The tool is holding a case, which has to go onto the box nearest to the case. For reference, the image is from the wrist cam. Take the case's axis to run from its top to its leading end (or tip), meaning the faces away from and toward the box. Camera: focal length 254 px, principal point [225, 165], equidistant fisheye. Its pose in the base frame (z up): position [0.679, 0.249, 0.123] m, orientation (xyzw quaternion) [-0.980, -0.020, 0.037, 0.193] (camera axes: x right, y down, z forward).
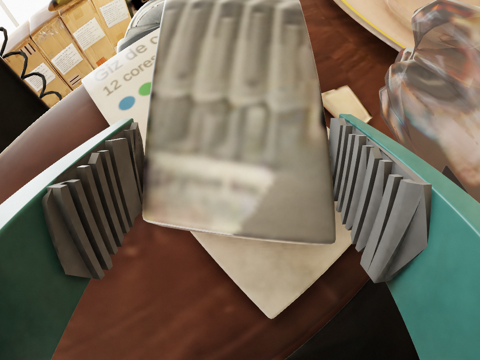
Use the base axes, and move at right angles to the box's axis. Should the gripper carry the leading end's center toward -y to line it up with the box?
no
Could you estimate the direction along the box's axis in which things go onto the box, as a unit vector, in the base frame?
[0.00, 0.00, -1.00]
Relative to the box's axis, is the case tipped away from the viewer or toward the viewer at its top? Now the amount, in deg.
11° toward
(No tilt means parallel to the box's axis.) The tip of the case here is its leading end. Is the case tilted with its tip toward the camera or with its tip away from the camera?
It's tilted 11° with its tip away from the camera.
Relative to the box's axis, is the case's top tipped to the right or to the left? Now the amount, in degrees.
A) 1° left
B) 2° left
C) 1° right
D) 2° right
B
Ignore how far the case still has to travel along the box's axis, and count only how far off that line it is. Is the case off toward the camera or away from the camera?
toward the camera
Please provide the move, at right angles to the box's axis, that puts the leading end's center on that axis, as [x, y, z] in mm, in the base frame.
[-14.6, 10.6, 0.0]
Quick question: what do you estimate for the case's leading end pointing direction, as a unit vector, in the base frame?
[0.00, 0.19, -0.98]
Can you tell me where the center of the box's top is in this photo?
[208, 119]
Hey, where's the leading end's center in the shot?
[236, 110]
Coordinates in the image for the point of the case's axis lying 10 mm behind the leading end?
[236, 98]
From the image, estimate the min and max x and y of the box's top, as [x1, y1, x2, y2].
[79, 15, 394, 328]
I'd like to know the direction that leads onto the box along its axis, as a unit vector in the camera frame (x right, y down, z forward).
[0.06, 0.38, 0.92]
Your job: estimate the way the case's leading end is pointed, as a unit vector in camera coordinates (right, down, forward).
[0.07, 0.20, 0.98]
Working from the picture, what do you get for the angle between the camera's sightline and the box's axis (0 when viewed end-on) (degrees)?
34
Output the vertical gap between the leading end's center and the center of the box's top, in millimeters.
23.5
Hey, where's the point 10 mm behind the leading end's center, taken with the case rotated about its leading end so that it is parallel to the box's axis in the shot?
[236, 93]
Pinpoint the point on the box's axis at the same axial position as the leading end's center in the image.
[201, 88]
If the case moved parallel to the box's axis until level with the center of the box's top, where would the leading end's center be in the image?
[238, 139]
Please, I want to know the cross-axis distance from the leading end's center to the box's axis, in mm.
18.1
